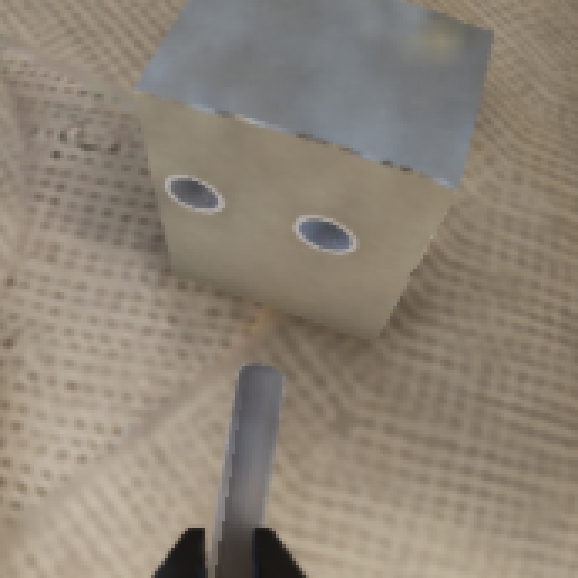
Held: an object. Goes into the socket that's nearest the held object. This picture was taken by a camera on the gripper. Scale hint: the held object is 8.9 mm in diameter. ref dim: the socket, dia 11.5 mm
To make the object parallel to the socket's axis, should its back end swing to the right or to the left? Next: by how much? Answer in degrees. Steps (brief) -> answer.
Leading end at (262, 367)
30 mm back along its center line: (238, 531)
If it were straight, that would be at (204, 523)
The difference has a component of 34.5 px to the right
At about 5.68 px/mm, that's 34.5 / 5.68 = 6.1 mm
Its back end leans asin(6.1 / 30) = 12° that way, so its leading end points to the left
=> 12° left
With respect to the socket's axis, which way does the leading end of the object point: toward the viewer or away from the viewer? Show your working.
If it were straight, the object would be seen about 73° from end-on
It's seen about 80° from end-on
Its back end leans 80 - 73 = 7° away from the viewer, so its leading end points toward the viewer
=> toward
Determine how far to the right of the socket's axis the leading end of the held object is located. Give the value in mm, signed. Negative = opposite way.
-2.6
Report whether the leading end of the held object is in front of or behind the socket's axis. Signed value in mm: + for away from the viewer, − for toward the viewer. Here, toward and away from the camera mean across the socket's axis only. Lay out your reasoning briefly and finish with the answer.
Leading end at (262, 367), socket at (325, 235)
Gap along the axis ≈ 34.2 mm
Pushed straight in, it lands at (319, 214)
Its miss has a component of 17.8 px toward the viewer
Scale that way ≈ 2.41 px/mm
Offset = 17.8 / 2.41 = 7.4 mm
=> -7.4
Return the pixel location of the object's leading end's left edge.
(239, 363)
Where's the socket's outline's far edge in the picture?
(320, 247)
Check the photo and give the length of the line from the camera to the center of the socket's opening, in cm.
14.1 cm
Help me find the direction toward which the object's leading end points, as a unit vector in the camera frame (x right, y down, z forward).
[0.15, -0.98, 0.11]
